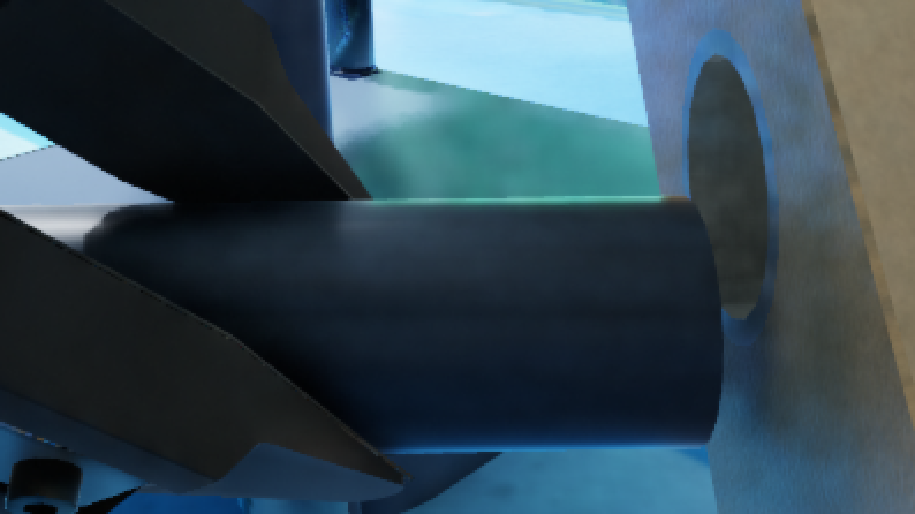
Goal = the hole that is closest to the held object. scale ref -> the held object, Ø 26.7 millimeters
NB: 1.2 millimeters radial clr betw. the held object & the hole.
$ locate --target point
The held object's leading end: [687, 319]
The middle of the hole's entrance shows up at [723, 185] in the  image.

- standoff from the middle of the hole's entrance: 5.5 mm
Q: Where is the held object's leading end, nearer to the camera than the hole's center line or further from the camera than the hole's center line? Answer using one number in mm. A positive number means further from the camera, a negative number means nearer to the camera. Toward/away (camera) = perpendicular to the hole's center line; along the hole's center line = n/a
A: -0.5
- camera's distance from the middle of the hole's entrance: 13.4 cm
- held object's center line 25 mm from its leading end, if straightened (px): [459, 333]
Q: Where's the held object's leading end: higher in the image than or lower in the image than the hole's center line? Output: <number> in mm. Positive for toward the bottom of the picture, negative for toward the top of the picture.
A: 14.3
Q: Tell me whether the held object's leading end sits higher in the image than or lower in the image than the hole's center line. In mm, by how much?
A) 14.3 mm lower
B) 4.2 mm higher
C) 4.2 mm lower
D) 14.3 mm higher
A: A
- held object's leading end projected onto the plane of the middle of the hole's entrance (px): [738, 316]
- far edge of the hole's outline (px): [689, 194]
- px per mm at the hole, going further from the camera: 2.7
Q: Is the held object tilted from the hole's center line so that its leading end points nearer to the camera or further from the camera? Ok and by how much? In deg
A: 0.0 degrees
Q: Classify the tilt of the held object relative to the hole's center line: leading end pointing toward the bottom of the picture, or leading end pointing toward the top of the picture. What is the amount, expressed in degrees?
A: 2.6 degrees down
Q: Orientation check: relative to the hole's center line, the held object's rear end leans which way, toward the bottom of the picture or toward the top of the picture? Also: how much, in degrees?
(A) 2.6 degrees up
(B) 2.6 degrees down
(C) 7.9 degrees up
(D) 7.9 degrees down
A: A
